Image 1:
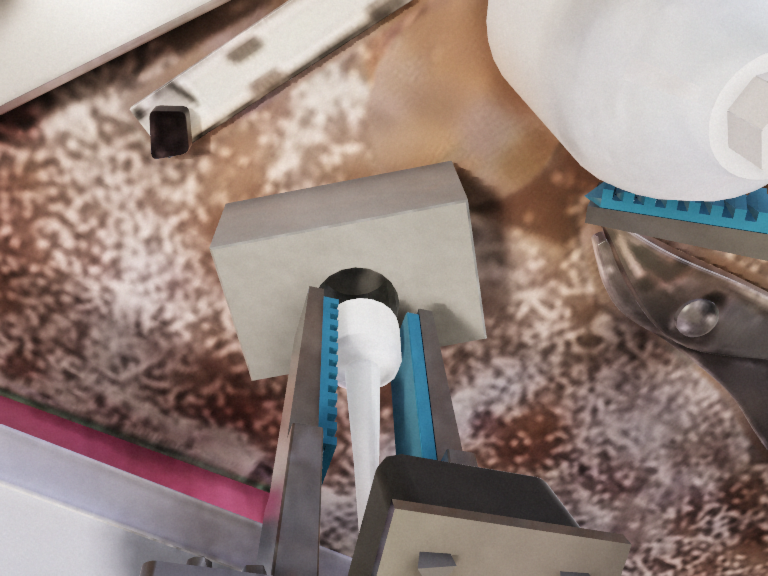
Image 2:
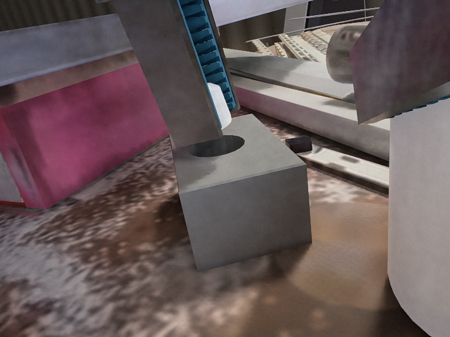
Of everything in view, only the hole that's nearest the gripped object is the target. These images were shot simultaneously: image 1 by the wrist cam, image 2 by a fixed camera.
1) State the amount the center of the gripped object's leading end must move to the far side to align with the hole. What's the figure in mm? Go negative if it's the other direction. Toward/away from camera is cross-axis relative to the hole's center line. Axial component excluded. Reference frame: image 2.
+0.7
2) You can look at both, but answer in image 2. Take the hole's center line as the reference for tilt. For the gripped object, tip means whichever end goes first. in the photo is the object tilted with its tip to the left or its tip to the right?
right
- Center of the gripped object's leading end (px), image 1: [360, 327]
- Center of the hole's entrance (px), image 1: [356, 305]
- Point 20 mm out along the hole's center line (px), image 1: [358, 346]
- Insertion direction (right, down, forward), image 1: [-0.05, -0.46, 0.88]
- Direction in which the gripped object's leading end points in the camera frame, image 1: [-0.05, -0.61, 0.79]
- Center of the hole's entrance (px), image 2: [216, 145]
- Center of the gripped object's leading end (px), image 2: [207, 127]
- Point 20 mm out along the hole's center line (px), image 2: [207, 94]
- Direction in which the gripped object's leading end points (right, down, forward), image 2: [0.33, 0.86, 0.40]
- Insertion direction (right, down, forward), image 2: [0.16, 0.90, 0.41]
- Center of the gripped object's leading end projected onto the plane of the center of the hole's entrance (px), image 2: [211, 146]
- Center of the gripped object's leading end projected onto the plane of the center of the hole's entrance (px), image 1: [359, 312]
